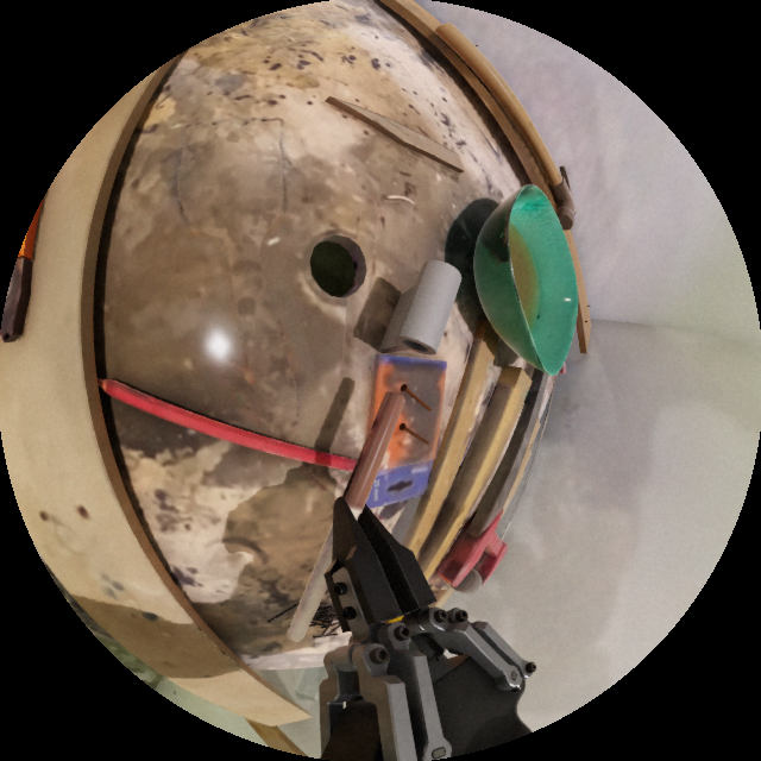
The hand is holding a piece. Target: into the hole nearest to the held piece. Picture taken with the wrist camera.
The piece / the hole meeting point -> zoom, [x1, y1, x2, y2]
[320, 320, 470, 470]
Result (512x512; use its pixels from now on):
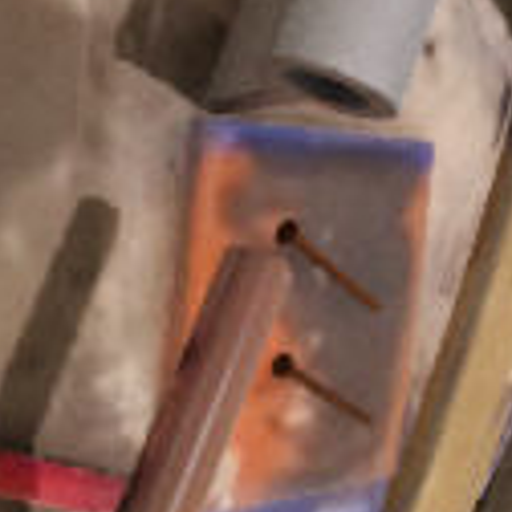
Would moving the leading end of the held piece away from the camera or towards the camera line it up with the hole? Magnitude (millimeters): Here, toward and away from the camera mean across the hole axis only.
Unclear from this view: probably between 2.0 mm towards and 8.0 mm away. A closer look or another angle would help.
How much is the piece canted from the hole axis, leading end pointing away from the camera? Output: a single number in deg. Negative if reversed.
4
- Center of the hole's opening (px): (326, 89)
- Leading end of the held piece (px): (261, 253)
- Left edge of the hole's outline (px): (282, 72)
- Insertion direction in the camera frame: [0.36, -0.93, 0.09]
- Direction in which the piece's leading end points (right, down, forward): [0.37, -0.92, 0.16]
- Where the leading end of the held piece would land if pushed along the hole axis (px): (323, 88)
